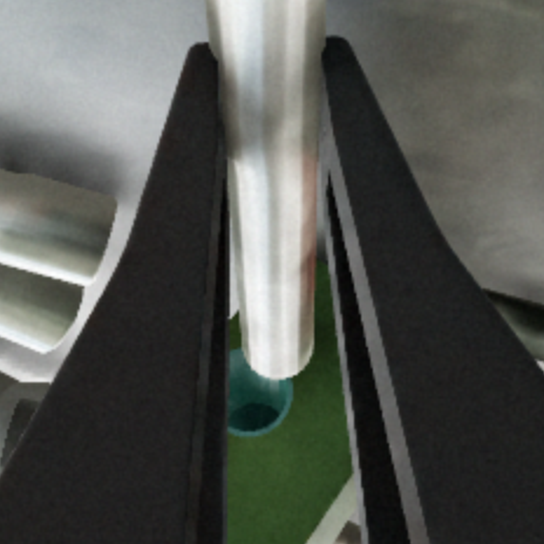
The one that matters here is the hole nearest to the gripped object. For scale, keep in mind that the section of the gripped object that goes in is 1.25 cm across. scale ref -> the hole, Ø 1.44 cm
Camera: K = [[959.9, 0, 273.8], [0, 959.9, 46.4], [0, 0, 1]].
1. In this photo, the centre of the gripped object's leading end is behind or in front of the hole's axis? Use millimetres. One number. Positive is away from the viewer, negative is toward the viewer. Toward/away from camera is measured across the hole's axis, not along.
4

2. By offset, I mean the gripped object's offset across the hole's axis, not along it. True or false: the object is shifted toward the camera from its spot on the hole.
False

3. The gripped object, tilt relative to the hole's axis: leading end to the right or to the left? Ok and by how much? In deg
left, 1°

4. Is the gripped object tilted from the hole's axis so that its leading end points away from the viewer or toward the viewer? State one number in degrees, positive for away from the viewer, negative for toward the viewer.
-6

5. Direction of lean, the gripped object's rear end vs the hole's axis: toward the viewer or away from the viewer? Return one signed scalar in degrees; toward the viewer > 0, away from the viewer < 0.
-6
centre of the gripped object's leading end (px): [278, 348]
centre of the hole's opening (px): [248, 390]
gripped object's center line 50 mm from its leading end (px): [273, 191]
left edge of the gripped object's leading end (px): [242, 351]
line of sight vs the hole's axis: 16°
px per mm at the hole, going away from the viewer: 5.5
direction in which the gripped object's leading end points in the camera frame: [0.02, 0.67, 0.74]
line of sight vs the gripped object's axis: 25°
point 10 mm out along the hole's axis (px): [246, 373]
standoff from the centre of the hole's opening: 9 mm
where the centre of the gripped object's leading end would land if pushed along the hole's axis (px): [278, 363]
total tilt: 6°
